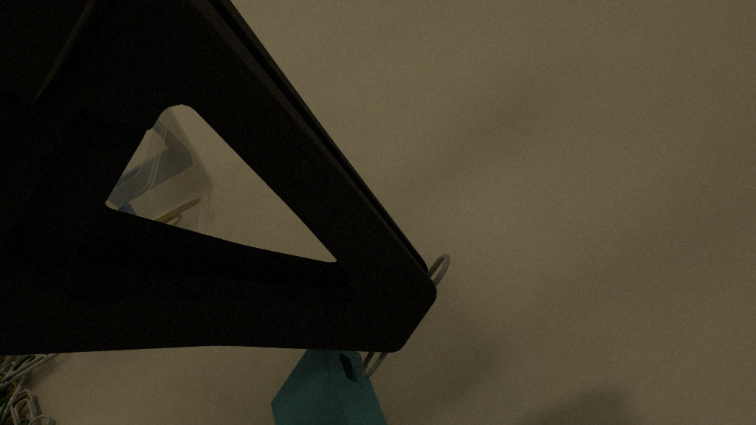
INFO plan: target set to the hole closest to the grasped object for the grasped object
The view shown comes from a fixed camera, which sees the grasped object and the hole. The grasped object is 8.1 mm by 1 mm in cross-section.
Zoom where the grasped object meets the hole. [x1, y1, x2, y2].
[250, 205, 470, 425]
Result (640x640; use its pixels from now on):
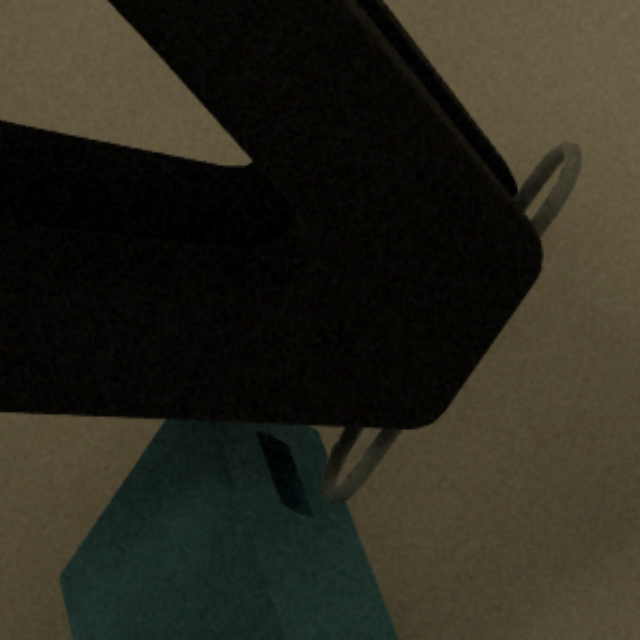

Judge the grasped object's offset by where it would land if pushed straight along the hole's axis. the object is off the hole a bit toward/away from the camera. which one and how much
toward, 1.6 mm

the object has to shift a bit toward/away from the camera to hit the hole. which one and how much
away, 1.6 mm

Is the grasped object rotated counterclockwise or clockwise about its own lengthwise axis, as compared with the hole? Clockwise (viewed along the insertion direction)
clockwise

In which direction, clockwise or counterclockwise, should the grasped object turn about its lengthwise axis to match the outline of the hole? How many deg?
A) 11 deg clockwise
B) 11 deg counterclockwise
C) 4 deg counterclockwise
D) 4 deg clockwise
B

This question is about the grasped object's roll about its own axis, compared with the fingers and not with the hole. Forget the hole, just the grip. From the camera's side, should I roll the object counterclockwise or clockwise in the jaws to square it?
counterclockwise
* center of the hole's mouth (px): [284, 473]
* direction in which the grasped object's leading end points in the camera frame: [-0.55, 0.80, 0.22]
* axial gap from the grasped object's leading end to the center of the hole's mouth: 0.8 mm
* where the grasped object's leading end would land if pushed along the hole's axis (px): [316, 507]
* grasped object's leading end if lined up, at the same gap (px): [291, 464]
